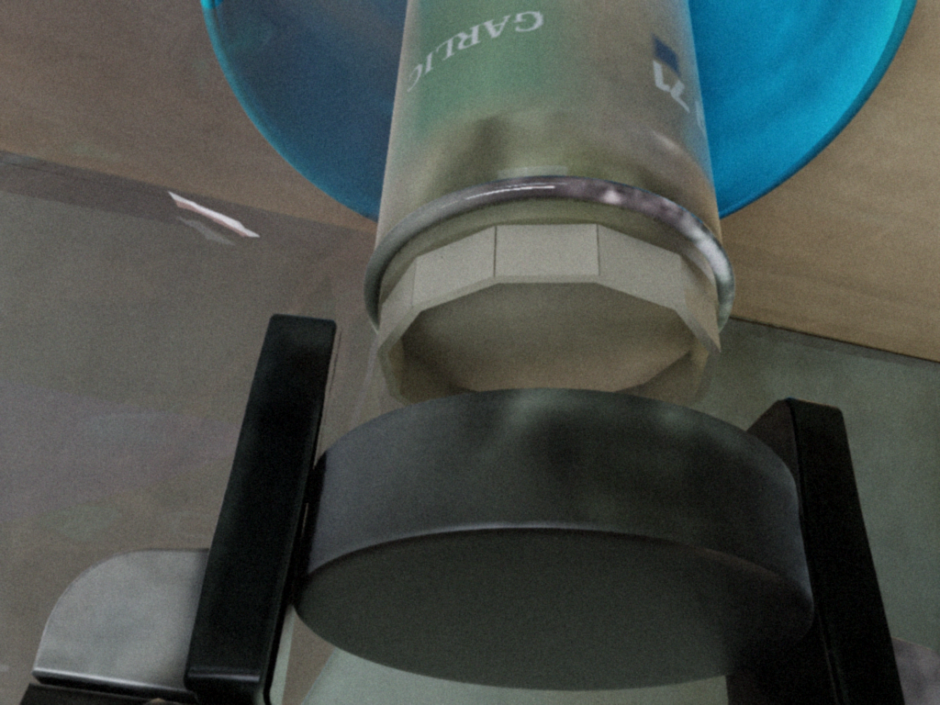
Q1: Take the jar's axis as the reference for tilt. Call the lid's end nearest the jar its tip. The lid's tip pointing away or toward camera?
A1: away
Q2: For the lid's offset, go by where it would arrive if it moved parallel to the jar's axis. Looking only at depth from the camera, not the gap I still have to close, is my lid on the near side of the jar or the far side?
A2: It's on the near side.
